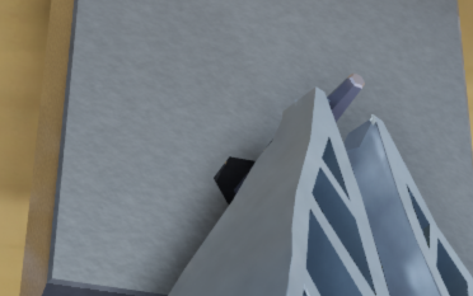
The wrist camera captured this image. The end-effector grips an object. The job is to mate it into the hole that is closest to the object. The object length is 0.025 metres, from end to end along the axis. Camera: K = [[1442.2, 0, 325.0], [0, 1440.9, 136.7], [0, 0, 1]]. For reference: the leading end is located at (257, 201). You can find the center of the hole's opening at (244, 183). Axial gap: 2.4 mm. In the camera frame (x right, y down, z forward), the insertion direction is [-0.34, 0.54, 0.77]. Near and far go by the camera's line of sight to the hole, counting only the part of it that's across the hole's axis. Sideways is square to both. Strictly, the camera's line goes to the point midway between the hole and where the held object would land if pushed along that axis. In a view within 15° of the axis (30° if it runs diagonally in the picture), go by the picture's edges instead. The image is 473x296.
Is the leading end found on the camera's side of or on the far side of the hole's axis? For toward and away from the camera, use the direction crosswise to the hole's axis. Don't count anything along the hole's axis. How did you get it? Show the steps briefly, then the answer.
Leading end at (257, 201), hole at (244, 183)
Gap along the axis ≈ 2.4 mm
Pushed straight in, it lands at (251, 210)
Its miss has a component of 20.3 px towards the camera
Scale that way ≈ 6.47 px/mm
Offset = 20.3 / 6.47 = 3.1 mm
So: Camera's side

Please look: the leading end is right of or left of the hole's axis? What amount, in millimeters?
Right, 2.5 mm

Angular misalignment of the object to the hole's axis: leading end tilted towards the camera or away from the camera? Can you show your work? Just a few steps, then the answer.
Leading end at (257, 201)
20 mm back along its center line: (334, 102)
If it were straight, that would be at (310, 111)
The difference has a component of 22.8 px away from the camera
At about 6.69 px/mm, that's 22.8 / 6.69 = 3.4 mm
Its back end leans asin(3.4 / 20) = 10° that way, so its leading end points towards the camera
So: Towards

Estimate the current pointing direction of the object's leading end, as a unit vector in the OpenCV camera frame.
[-0.47, 0.60, 0.65]
